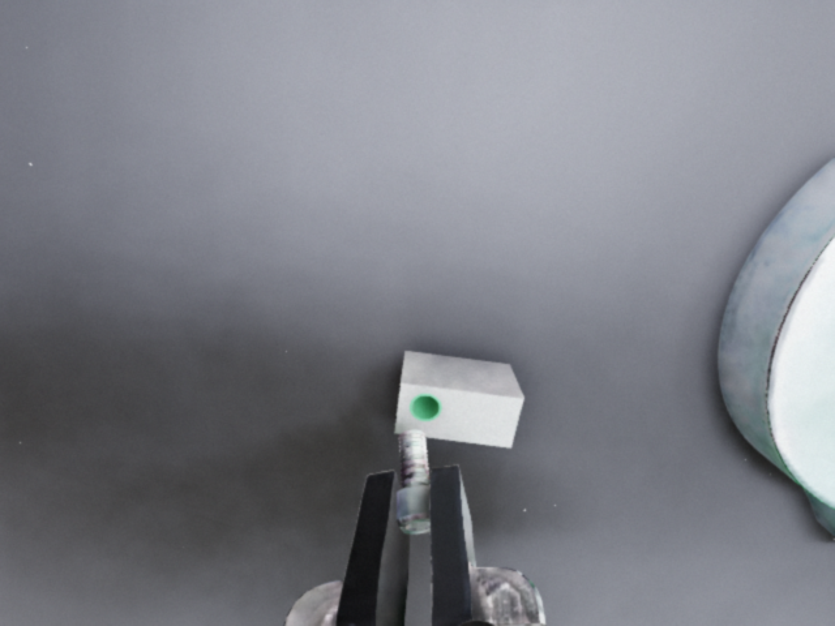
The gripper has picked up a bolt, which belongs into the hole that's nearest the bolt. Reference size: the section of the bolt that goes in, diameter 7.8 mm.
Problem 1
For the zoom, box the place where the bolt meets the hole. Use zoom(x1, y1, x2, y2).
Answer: zoom(310, 360, 520, 570)
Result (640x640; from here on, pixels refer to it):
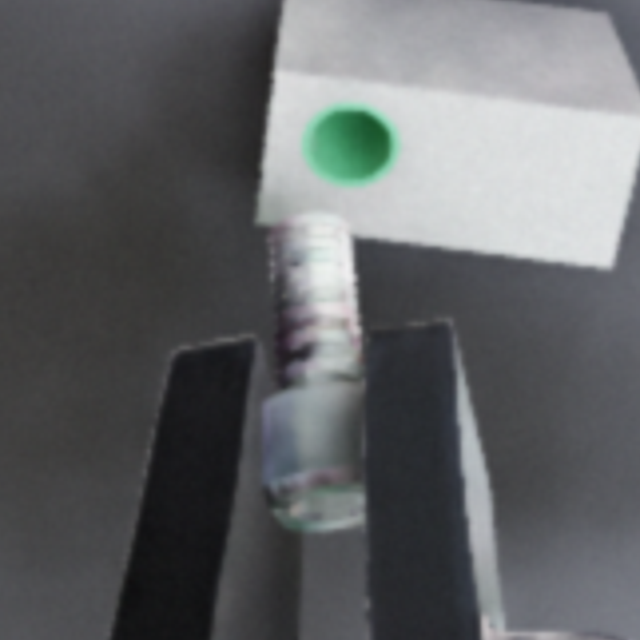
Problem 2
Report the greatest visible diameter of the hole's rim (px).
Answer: 83
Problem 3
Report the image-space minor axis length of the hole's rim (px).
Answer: 71
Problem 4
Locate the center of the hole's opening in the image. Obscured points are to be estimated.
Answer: (350, 145)
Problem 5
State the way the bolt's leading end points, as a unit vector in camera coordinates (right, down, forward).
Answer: [-0.08, -0.69, 0.72]
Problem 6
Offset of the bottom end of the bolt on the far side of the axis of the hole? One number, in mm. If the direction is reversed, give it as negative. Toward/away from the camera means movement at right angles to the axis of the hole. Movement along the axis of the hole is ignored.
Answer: 4
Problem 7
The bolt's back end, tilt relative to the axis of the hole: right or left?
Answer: right
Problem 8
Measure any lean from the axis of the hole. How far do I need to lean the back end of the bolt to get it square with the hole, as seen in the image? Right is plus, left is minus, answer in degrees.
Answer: -7°
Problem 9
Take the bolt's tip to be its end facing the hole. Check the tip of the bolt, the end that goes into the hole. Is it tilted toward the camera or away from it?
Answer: Toward the camera
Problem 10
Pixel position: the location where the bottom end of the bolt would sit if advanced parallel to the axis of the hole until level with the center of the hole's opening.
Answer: (313, 173)
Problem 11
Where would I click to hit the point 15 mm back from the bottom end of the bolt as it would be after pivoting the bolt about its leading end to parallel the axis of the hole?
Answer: (301, 347)
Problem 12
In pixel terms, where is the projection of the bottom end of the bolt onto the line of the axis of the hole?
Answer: (349, 203)
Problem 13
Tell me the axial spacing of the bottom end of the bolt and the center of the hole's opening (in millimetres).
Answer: 10
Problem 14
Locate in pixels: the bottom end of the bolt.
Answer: (309, 233)
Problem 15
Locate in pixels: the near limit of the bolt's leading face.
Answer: (312, 212)
